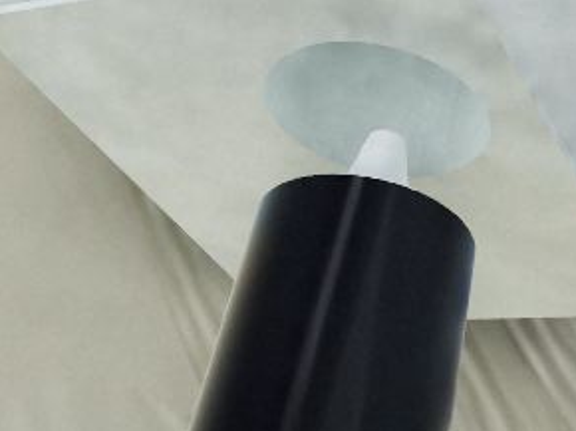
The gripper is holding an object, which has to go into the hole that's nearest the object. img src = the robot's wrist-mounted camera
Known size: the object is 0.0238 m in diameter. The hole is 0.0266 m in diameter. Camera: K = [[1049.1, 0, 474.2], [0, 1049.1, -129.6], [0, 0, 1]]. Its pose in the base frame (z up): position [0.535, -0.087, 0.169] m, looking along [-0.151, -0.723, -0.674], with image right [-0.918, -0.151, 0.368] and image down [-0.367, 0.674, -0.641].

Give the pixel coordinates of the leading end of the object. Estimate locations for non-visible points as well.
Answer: [387, 140]

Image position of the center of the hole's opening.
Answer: [376, 114]

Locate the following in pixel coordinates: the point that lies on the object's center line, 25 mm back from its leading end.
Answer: [338, 358]

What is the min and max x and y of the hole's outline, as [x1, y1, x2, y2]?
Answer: [263, 41, 490, 177]

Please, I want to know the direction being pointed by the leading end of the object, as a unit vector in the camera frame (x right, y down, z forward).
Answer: [0.13, -0.66, 0.74]

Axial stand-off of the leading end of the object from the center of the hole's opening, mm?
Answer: 2 mm

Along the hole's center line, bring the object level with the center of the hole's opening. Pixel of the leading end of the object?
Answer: [390, 128]

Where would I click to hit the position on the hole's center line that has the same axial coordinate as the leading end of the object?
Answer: [372, 126]

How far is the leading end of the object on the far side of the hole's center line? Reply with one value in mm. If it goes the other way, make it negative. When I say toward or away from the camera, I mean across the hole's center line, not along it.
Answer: 2

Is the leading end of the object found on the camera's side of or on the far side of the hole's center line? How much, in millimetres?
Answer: Far side, 2 mm

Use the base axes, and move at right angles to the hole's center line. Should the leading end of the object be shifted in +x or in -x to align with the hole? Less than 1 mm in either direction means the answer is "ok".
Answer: +x

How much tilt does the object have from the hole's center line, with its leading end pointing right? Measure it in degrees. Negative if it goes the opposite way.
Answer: -1

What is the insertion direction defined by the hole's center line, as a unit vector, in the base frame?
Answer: [0.00, -1.00, 0.00]

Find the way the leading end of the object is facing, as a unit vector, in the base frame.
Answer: [0.01, -1.00, -0.03]

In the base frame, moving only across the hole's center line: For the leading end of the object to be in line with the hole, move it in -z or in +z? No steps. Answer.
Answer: +z

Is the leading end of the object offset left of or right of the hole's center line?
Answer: Right

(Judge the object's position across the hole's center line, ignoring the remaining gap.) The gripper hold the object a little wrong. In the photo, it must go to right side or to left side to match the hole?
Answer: Left side

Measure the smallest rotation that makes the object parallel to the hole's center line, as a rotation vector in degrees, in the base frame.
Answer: [-1, 0, -1]
